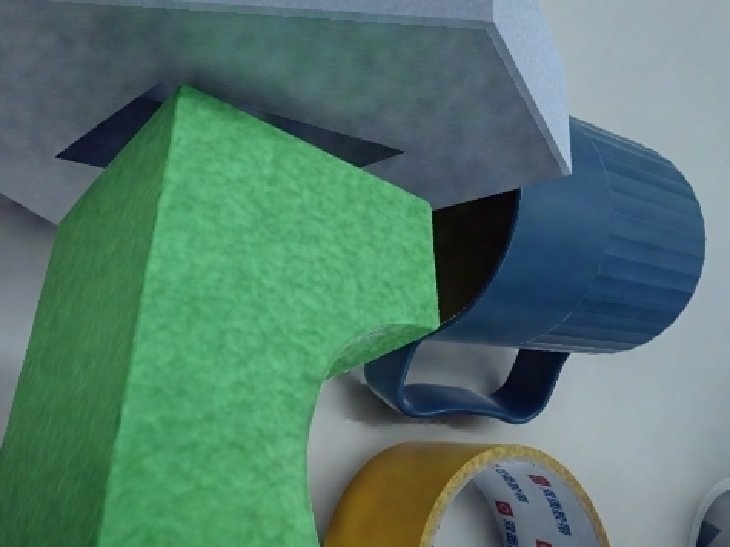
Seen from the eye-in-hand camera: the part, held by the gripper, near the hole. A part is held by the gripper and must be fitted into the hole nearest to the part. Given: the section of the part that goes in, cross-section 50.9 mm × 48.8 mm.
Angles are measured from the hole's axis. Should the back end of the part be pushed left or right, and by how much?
Right, 3°

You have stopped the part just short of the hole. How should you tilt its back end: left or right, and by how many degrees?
Right, 3°

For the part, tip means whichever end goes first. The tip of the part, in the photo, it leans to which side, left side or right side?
right

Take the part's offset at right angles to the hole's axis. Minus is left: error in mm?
3.4 mm

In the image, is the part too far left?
No

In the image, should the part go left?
Yes

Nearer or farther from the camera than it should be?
nearer

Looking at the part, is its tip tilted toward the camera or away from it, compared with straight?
away

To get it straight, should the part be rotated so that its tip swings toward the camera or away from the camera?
Toward the camera

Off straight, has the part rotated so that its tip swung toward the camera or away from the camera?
Away from the camera
